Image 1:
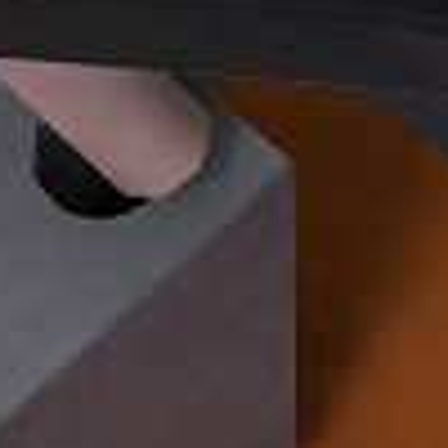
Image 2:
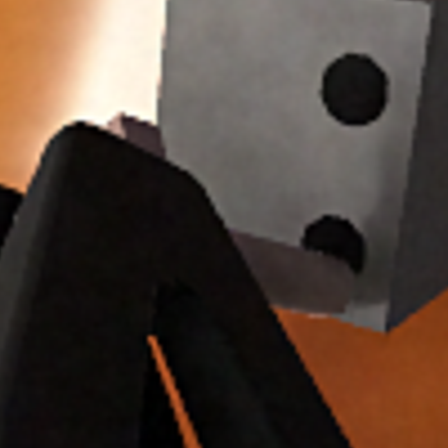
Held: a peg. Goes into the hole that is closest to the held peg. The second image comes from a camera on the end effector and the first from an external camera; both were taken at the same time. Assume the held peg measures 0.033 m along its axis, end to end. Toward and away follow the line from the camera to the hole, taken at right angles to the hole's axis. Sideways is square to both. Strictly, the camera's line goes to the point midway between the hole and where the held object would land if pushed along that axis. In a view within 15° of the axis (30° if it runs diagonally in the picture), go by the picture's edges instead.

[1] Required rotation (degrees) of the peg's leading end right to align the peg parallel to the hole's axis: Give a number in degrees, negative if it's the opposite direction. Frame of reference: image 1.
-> -26

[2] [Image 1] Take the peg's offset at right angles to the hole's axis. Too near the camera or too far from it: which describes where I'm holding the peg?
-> Too near the camera.

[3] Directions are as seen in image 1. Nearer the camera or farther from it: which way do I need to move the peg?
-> Farther from it.
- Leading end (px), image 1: (158, 142)
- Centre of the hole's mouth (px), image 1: (100, 155)
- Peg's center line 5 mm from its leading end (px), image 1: (113, 100)
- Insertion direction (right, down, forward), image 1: [0.06, 0.37, 0.93]
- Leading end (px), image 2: (330, 287)
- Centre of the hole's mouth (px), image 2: (333, 249)
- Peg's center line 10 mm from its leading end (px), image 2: (267, 271)
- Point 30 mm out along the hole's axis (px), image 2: (183, 330)
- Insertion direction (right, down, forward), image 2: [0.54, -0.17, 0.82]
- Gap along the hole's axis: 3.1 mm
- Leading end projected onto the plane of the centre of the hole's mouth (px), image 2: (343, 279)
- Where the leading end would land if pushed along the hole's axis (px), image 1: (159, 171)
